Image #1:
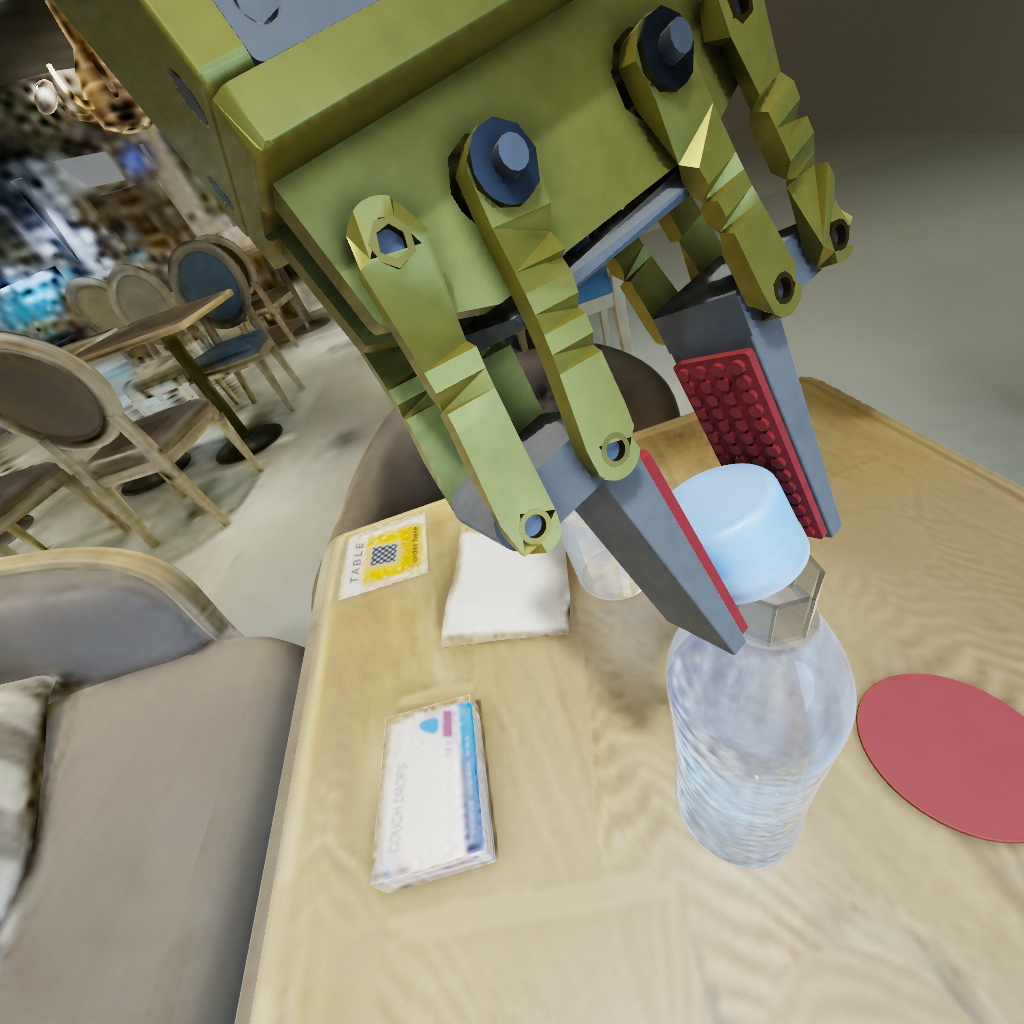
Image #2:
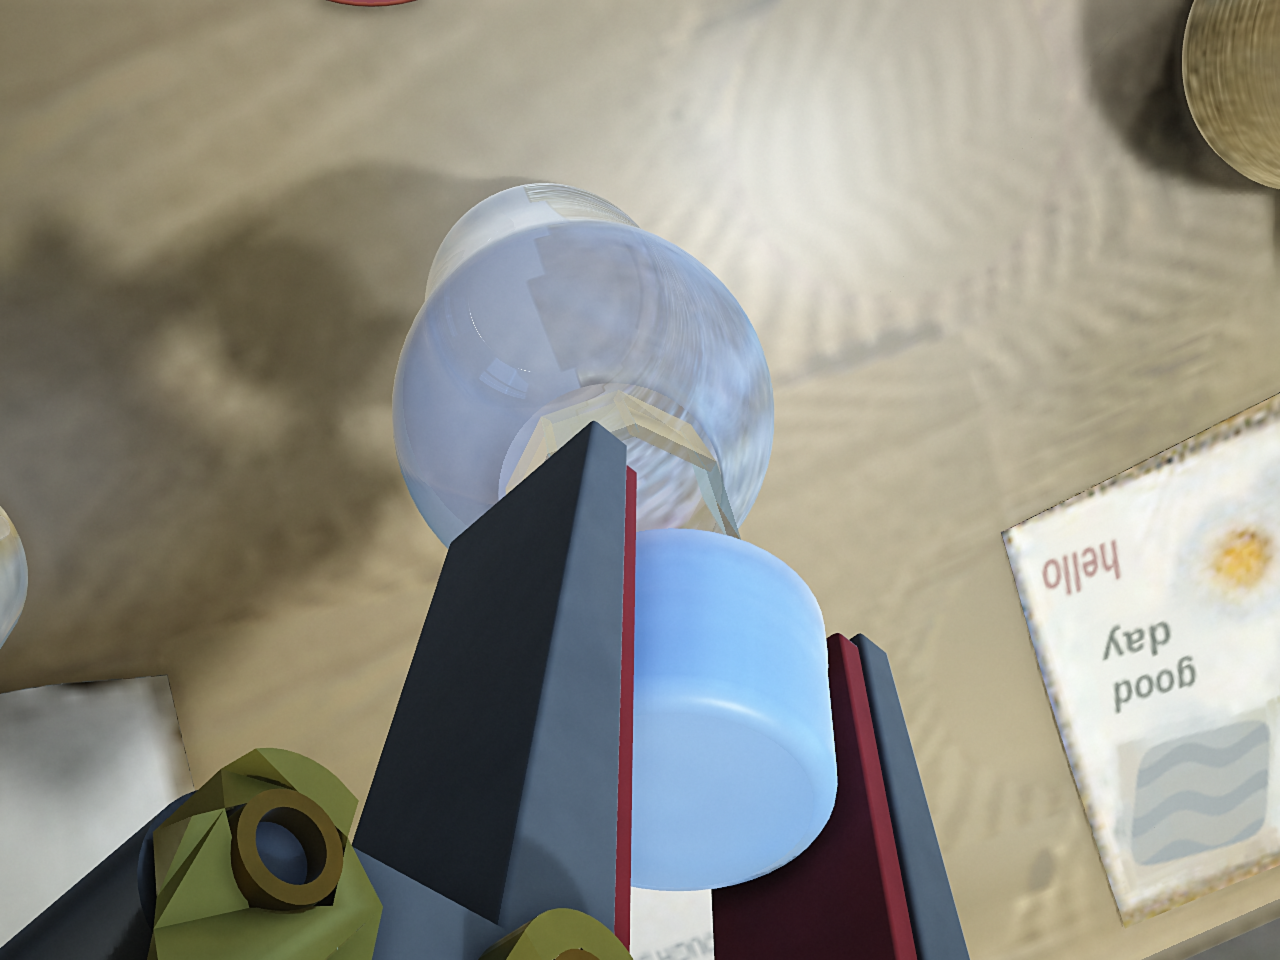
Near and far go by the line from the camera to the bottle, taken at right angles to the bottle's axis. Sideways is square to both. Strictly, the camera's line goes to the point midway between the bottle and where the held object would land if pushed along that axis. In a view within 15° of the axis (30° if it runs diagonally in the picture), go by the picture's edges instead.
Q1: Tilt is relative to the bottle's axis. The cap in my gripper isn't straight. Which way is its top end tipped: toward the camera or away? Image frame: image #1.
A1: Away from the camera.

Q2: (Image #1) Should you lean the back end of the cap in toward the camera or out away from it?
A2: toward

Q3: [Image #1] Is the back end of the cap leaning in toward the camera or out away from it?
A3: away

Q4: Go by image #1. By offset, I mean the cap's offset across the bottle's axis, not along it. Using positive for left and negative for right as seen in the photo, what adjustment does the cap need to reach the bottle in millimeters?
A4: -6.6 mm

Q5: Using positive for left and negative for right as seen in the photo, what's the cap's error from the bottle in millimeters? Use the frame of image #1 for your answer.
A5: +6.6 mm

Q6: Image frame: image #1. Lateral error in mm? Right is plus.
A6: -6.6 mm

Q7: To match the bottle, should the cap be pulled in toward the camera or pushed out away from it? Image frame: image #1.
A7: Pushed out

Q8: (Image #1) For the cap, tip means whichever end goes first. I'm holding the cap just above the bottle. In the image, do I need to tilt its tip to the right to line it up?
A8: No
